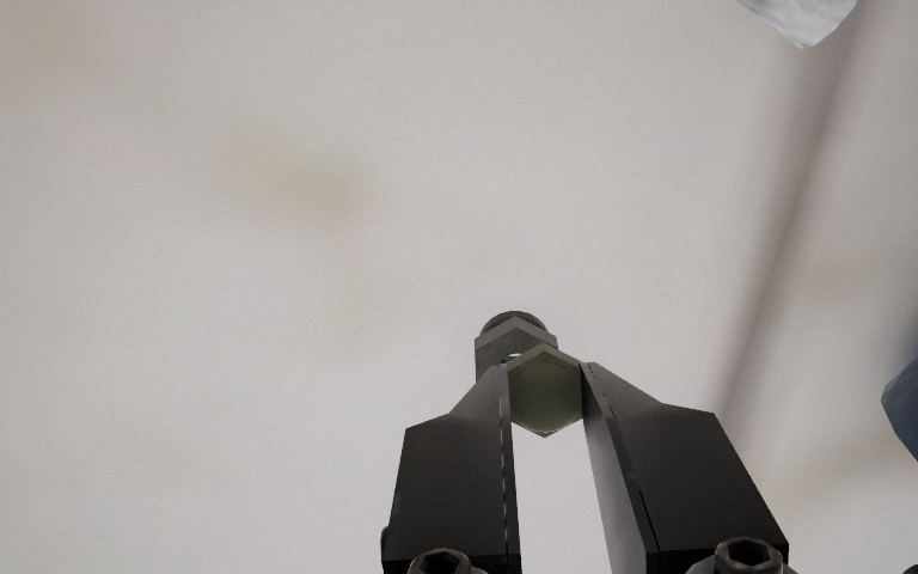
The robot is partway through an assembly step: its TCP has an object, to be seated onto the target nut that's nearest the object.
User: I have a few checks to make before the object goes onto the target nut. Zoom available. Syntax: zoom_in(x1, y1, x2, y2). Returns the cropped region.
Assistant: zoom_in(430, 260, 650, 480)
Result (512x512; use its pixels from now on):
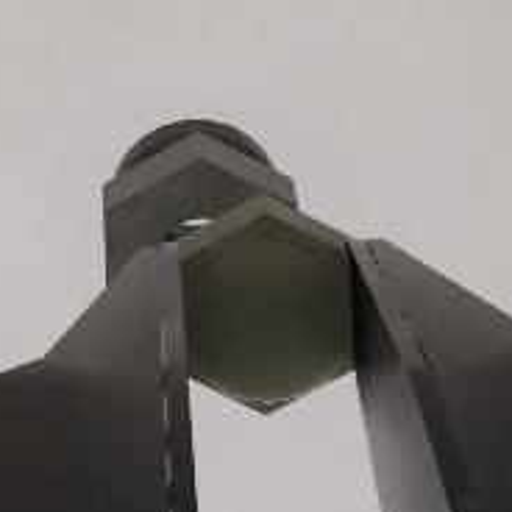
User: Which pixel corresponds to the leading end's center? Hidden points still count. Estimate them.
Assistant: (261, 288)
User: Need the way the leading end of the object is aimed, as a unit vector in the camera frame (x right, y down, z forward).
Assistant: [0.02, -0.35, 0.94]
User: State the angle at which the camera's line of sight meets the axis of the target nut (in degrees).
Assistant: 26°
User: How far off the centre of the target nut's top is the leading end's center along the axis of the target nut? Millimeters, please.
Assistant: 8 mm
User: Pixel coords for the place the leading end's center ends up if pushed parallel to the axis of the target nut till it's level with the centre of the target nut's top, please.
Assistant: (253, 235)
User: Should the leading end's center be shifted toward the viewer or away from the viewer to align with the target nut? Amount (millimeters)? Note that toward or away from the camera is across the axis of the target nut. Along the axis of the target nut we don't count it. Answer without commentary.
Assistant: away, 2 mm
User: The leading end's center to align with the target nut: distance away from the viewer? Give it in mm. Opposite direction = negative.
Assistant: 2
